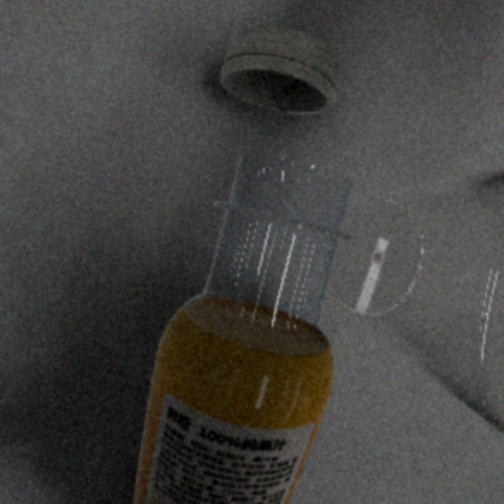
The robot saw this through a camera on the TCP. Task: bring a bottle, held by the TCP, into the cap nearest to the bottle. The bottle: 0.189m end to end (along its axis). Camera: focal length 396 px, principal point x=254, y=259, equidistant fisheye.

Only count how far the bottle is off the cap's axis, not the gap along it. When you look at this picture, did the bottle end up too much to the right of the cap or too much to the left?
right
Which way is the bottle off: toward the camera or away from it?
Toward the camera, 17.1 mm.
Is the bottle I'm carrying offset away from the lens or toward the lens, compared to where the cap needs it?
It's offset toward the lens.
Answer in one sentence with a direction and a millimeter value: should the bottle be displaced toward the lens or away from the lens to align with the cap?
It should be displaced 17.1 mm away from the lens.
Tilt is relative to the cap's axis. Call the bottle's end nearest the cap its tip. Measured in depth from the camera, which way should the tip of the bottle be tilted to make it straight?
Away from the camera
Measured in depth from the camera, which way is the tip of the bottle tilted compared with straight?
Toward the camera
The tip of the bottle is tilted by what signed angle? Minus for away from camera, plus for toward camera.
+4°
